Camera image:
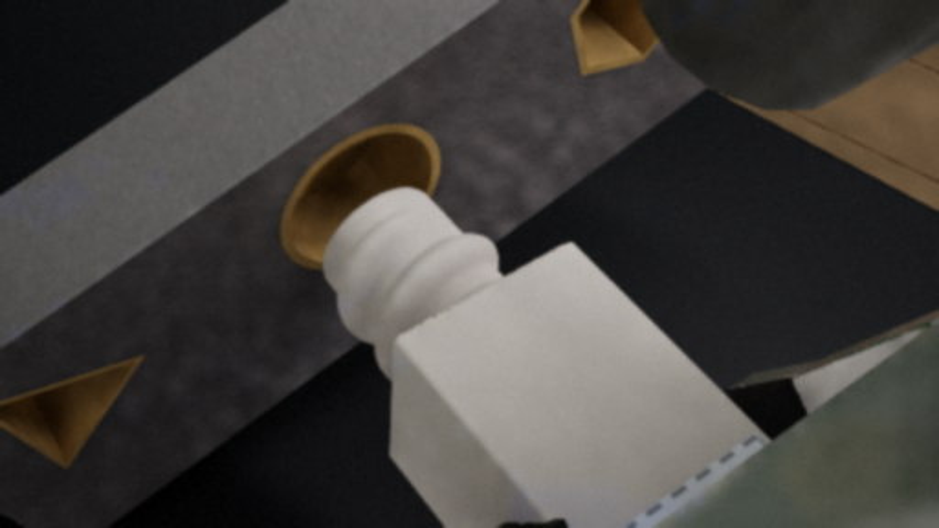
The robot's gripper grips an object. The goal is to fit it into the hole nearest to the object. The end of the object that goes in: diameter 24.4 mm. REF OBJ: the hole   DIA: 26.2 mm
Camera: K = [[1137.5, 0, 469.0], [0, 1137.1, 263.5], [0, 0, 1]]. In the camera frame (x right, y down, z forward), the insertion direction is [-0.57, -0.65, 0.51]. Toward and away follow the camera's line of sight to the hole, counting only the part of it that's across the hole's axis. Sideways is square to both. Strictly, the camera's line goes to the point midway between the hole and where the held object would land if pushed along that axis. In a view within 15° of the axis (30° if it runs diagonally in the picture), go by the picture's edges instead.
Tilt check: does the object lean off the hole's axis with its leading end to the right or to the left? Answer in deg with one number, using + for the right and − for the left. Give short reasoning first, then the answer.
Leading end at x=376, y=237
50 mm back along its center line: x=589, y=479
If it were straight, that would be at x=578, y=482
The difference has a component of 11.3 px to the right
At about 7.64 px/mm, that's 11.3 / 7.64 = 1.5 mm
Its rear end leans asin(1.5 / 50) = 2° that way, so its leading end points to the left
Answer: -2

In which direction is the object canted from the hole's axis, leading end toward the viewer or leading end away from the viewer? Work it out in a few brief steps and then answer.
Leading end at x=376, y=237
50 mm back along its center line: x=589, y=479
If it were straight, that would be at x=578, y=482
The difference has a component of 5.1 px away from the viewer
At about 2.48 px/mm, that's 5.1 / 2.48 = 2.1 mm
Its rear end leans asin(2.1 / 50) = 2° that way, so its leading end points toward the viewer
Answer: toward

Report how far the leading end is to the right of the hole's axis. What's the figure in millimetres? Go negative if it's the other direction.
-2.1

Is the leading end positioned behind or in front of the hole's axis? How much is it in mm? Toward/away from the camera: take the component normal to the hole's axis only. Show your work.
Leading end at x=376, y=237, hole at x=363, y=199
Gap along the axis ≈ 9.4 mm
Pushed straight in, it lands at x=345, y=199
Its miss has a component of 11.5 px toward the viewer
Scale that way ≈ 3.8 px/mm
Offset = 11.5 / 3.8 = 3.0 mm
Answer: 3.0 mm in front

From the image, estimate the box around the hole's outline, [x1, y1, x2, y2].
[290, 132, 432, 262]

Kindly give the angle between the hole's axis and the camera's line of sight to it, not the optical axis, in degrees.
54

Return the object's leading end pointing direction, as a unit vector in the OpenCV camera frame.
[-0.60, -0.65, 0.47]
